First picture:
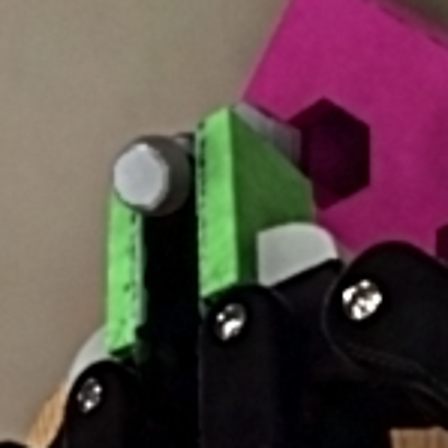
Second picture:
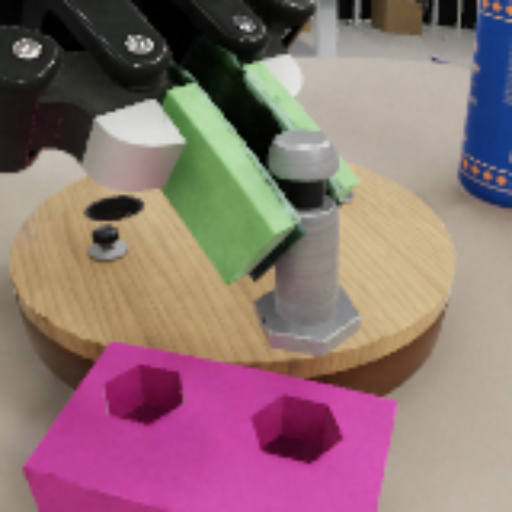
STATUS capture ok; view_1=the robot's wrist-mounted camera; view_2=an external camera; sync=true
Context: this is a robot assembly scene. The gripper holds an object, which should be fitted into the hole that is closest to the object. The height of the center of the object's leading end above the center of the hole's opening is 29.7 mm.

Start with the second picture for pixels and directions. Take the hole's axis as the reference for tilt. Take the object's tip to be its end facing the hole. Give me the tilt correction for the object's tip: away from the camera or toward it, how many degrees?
Toward the camera, 1.7°

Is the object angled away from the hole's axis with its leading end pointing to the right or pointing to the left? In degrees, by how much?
right, 3.5°

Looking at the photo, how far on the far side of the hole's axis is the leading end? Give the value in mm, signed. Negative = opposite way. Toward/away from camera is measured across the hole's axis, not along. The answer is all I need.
-0.2

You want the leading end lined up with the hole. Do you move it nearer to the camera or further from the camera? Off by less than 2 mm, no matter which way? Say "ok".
ok
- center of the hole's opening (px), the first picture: x=323, y=154
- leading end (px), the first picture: x=254, y=161
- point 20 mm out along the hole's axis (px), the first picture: x=279, y=159
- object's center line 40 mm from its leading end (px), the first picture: x=138, y=177
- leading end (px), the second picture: x=306, y=326
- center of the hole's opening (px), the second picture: x=296, y=427
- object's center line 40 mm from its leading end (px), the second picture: x=302, y=138
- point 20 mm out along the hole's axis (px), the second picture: x=303, y=362
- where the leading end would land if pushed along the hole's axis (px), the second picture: x=296, y=428
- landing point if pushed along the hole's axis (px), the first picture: x=323, y=153

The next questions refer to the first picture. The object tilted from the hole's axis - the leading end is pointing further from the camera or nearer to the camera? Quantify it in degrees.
further, 3.9°

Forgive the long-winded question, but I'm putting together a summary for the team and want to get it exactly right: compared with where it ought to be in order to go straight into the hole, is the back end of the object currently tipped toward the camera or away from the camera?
Toward
